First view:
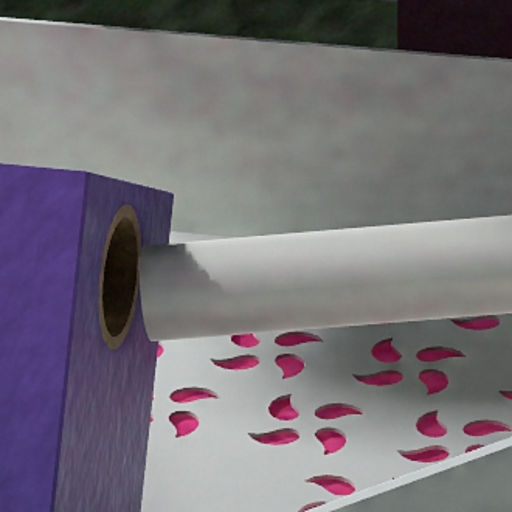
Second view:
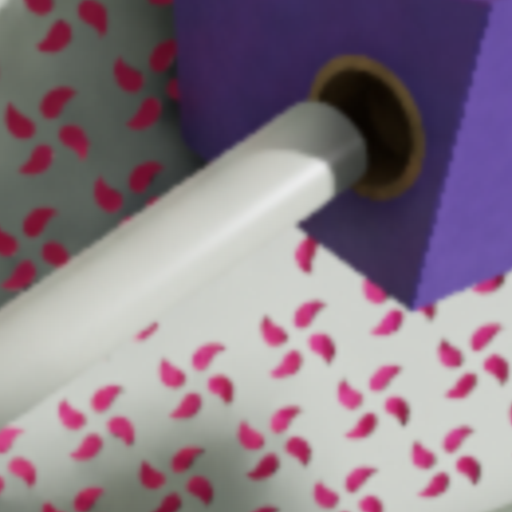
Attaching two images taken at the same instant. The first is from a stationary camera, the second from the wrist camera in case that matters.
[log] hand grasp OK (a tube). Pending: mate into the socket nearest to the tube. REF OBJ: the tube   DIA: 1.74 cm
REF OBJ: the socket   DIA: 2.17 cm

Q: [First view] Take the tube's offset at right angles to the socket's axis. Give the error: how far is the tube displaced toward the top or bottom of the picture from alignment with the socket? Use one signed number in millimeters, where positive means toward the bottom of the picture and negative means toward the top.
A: +2.5 mm
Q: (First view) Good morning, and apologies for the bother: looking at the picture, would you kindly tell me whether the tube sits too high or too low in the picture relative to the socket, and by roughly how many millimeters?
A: Too low, by 2.5 mm
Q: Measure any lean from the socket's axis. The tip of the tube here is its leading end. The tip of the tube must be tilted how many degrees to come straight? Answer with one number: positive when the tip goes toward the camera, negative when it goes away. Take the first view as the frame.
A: -6°
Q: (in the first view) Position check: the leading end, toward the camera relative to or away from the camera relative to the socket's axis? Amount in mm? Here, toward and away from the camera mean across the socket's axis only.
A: 1.8 mm away
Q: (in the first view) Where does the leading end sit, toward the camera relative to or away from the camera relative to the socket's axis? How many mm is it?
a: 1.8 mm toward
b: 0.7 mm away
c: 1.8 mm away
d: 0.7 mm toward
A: c
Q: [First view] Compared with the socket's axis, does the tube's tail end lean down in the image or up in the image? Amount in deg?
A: 10° up
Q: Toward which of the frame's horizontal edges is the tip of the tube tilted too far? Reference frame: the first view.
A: Toward the bottom edge
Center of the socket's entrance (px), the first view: (120, 277)
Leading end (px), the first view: (148, 293)
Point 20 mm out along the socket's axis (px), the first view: (226, 287)
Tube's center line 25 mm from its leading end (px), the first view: (284, 282)
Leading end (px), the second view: (323, 144)
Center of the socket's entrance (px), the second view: (360, 129)
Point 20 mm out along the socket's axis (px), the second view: (254, 175)
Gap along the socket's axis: 5.0 mm
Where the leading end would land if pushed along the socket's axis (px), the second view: (349, 133)
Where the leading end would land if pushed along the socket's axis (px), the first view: (121, 290)
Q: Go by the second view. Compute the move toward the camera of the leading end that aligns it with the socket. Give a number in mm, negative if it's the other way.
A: +3.1
